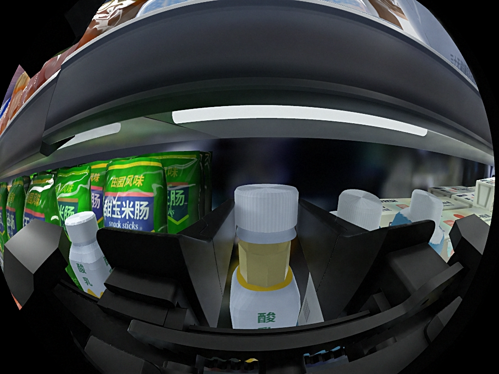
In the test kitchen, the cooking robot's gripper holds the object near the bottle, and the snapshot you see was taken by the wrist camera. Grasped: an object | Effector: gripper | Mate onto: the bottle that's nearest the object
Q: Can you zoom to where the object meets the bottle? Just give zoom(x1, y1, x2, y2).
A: zoom(200, 160, 320, 280)
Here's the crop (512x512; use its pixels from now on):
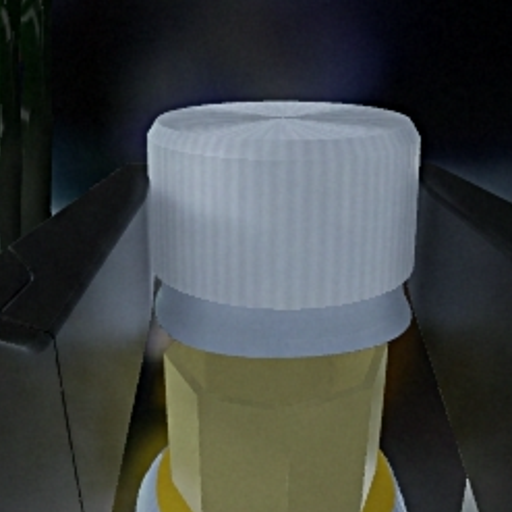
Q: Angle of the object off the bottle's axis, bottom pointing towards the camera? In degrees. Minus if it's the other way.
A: 4
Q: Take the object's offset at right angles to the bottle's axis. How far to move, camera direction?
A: 5.3 mm toward the camera.
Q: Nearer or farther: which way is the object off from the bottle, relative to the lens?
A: Farther
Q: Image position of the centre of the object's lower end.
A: [281, 301]
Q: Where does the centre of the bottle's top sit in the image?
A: [277, 350]
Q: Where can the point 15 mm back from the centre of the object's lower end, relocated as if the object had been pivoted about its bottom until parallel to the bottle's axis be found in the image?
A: [282, 202]
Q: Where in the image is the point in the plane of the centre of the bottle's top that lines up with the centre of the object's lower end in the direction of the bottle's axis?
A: [281, 332]
